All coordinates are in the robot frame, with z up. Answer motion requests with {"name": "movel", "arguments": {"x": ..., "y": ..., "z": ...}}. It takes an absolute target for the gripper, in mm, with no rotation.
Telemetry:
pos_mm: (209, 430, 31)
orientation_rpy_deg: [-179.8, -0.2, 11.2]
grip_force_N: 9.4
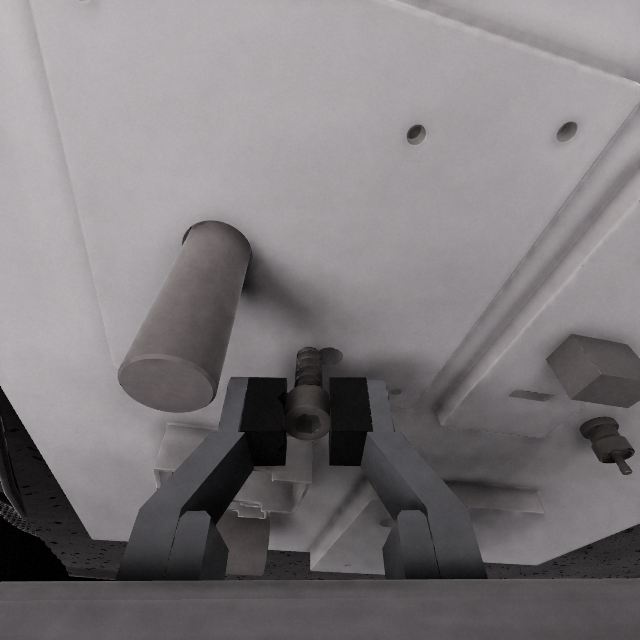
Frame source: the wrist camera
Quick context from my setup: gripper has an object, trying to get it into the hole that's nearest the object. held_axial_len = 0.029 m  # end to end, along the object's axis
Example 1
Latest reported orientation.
[-179.8, -0.2, 11.2]
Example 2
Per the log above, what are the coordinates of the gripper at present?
(209, 430, 31)
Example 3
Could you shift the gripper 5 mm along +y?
{"name": "movel", "arguments": {"x": 209, "y": 435, "z": 31}}
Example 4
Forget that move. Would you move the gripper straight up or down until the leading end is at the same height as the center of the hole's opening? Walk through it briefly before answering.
Now at (209, 430, 31)
Move by (0, 0, -2)
x: 209 + 0 = 209
y: 430 + 0 = 430
z: 31 - 2 = 29
Answer: {"name": "movel", "arguments": {"x": 209, "y": 430, "z": 29}}
